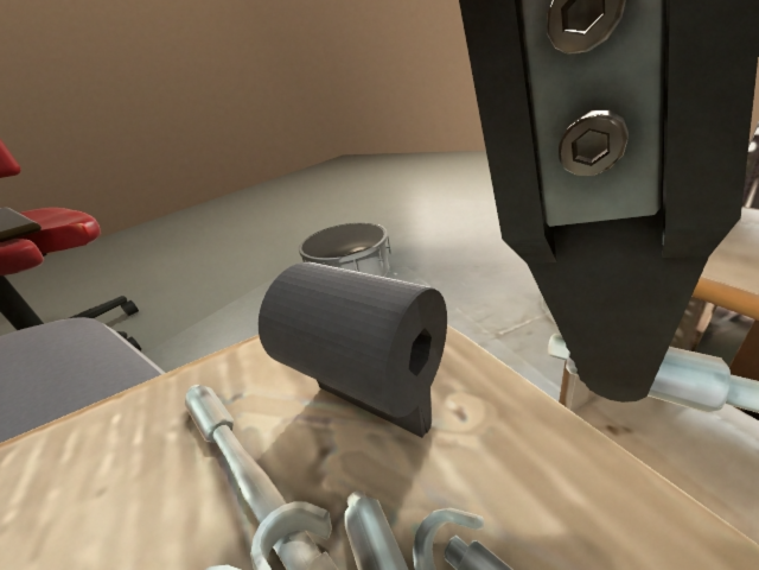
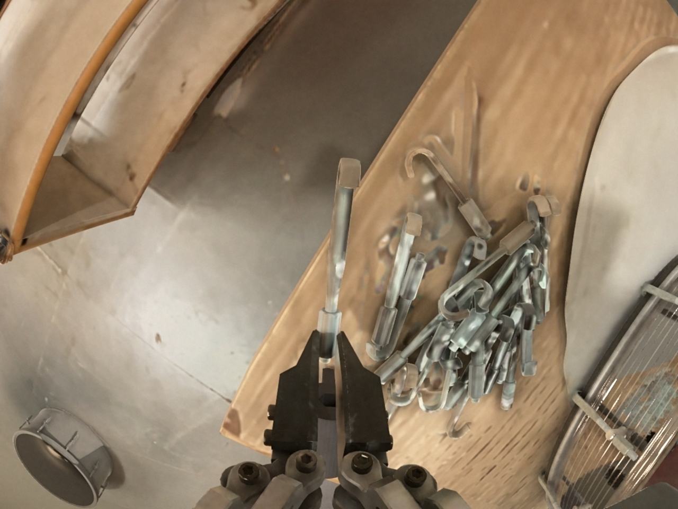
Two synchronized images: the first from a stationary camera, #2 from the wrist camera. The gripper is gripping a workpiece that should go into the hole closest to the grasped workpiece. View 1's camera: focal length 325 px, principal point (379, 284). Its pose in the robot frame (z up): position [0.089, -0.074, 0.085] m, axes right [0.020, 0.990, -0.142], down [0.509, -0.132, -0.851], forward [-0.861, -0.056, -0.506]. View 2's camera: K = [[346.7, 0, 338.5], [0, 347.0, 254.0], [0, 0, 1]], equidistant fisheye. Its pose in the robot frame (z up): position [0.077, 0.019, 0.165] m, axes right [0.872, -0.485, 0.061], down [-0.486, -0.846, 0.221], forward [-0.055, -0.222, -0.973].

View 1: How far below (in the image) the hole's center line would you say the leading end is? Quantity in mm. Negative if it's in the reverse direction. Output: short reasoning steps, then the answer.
Leading end at (549, 344), hole at (420, 352)
Gap along the axis ≈ 25.4 mm
Pushed straight in, it lands at (428, 313)
Its miss has a component of 39.7 px toward the top of the picture
Scale that way ≈ 4.31 px/mm
Offset = 39.7 / 4.31 = 9.2 mm
Final answer: -9.2
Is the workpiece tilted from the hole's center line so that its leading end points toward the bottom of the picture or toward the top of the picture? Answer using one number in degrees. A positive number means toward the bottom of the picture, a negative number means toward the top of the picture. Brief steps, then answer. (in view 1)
Leading end at (549, 344)
20 mm back along its center line: (690, 379)
If it were straight, that would be at (689, 379)
The difference has a component of 0.7 px toward the top of the picture
At about 6.38 px/mm, that's 0.7 / 6.38 = 0.1 mm
Its back end leans asin(0.1 / 20) = 0° that way
Final answer: 0
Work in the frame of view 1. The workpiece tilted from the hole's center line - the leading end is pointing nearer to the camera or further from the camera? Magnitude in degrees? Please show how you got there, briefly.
If it were straight, the workpiece would be seen about 86° from end-on
It's seen about 85° from end-on
Its back end leans 86 - 85 = 1° nearer to the camera, so its leading end points further from the camera
Final answer: 1 degree further
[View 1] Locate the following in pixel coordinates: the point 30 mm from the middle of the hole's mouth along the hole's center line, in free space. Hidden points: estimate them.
(565, 400)
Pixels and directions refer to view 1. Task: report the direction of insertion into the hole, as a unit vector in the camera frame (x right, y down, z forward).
[-0.82, -0.18, 0.54]
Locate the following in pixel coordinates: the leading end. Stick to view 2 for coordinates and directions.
(324, 361)
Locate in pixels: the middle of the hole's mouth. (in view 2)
(330, 400)
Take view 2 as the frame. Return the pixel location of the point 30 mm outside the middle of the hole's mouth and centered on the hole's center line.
(337, 344)
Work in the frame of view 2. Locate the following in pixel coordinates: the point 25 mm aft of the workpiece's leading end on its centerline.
(331, 306)
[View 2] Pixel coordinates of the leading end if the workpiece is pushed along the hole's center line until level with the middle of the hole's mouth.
(319, 409)
